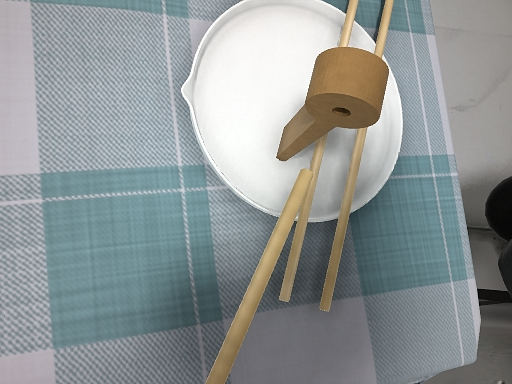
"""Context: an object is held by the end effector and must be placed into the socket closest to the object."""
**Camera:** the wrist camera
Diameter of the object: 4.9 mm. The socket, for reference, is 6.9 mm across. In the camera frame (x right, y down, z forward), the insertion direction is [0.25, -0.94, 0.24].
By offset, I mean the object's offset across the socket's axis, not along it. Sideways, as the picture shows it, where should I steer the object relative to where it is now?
Further right

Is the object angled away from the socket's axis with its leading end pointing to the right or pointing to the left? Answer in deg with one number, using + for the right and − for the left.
8.1

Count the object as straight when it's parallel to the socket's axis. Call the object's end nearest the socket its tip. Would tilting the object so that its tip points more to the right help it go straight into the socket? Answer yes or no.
no

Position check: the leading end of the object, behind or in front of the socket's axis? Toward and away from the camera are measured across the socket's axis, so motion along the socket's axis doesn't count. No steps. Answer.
In front

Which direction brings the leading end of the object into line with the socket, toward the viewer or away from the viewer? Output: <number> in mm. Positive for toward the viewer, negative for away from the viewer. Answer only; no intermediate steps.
-2.6

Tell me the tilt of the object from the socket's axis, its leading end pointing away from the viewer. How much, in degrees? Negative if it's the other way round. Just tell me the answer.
14.0

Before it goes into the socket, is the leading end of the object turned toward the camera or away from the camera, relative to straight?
away

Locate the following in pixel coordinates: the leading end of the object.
(307, 172)

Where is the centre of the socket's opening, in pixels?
(341, 112)

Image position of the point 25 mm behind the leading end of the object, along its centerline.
(280, 232)

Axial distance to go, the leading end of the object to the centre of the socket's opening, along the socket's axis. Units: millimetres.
26.2 mm

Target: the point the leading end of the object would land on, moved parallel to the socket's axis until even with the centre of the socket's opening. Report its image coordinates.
(323, 104)
